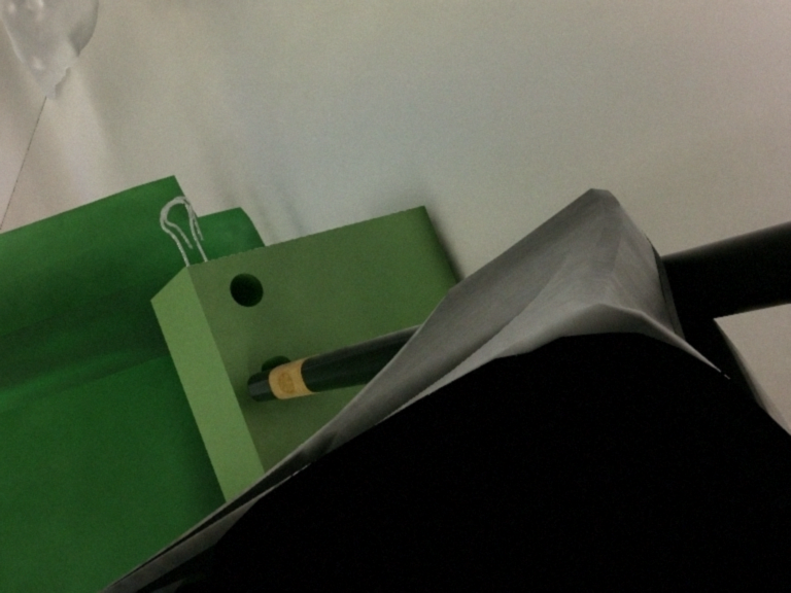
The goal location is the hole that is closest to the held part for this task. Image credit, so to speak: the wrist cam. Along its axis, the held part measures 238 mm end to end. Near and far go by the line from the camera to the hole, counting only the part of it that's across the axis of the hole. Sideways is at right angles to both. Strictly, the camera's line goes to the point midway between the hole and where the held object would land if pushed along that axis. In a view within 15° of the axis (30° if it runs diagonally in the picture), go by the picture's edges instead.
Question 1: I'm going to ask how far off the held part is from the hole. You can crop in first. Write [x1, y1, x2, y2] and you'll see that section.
[170, 320, 300, 450]
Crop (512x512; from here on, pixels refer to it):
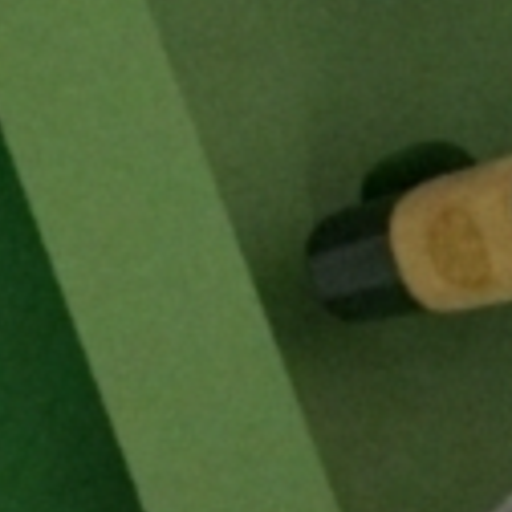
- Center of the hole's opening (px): (430, 211)
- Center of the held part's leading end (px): (360, 263)
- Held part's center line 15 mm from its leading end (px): (441, 244)
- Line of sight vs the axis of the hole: 26 degrees
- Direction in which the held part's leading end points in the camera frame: [-0.44, 0.17, 0.88]
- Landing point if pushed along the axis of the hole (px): (349, 269)
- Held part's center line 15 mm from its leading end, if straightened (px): (466, 212)
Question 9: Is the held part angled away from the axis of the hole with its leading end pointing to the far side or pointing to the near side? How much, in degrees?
Far side, 8 degrees
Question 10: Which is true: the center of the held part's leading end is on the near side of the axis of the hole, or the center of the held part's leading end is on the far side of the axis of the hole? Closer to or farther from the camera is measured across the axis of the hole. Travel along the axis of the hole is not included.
Near side
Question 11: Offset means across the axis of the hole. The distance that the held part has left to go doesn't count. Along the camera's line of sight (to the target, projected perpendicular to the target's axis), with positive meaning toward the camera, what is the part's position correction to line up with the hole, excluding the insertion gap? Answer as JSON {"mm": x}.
{"mm": -6}
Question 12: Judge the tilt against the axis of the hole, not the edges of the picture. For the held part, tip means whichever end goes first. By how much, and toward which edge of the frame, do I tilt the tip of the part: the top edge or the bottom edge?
4° toward the bottom edge
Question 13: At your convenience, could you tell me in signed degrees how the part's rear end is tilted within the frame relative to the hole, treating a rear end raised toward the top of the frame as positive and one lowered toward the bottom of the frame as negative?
-4°
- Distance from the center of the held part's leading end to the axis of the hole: 6 mm
